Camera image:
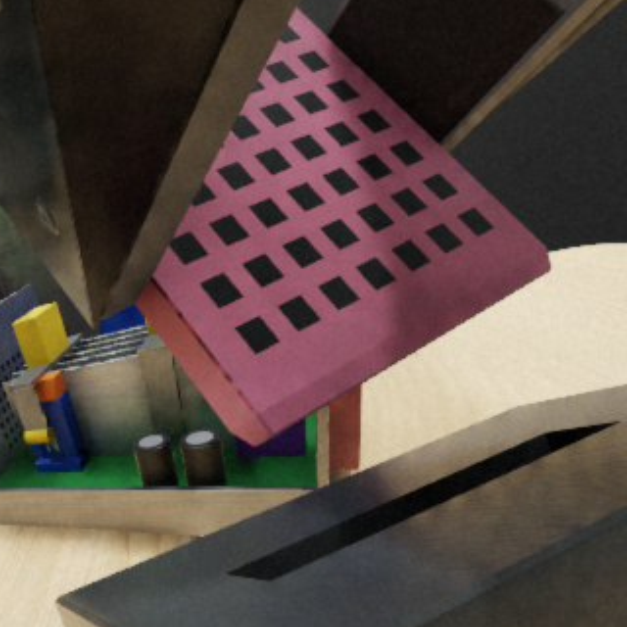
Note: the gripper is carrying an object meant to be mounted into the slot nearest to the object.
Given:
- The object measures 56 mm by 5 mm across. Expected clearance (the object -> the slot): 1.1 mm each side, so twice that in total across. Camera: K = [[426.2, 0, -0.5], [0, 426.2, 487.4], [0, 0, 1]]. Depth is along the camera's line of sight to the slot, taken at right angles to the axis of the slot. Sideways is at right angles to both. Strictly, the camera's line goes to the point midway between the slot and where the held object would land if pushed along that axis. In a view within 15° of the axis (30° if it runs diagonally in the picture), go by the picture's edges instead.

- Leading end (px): [415, 351]
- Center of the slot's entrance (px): [431, 494]
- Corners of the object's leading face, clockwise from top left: [250, 449], [519, 288], [557, 266], [275, 435]
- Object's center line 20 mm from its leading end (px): [315, 239]
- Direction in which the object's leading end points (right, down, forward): [0.50, 0.84, -0.20]
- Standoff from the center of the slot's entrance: 17.9 mm
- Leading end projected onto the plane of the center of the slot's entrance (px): [465, 481]
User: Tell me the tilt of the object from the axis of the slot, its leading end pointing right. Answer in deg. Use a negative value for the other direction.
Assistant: 15
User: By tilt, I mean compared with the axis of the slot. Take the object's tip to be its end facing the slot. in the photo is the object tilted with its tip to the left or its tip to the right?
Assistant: right
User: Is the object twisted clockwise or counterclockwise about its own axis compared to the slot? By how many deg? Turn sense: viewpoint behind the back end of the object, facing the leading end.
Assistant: 1° counterclockwise
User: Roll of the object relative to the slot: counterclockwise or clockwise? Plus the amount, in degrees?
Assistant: 1° counterclockwise
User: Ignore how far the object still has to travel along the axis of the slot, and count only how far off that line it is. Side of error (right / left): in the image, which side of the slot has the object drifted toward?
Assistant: Right
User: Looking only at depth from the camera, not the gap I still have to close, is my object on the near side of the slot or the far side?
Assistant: It's on the far side.
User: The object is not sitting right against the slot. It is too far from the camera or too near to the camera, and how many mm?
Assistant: Too far from the camera, by 3.4 mm.
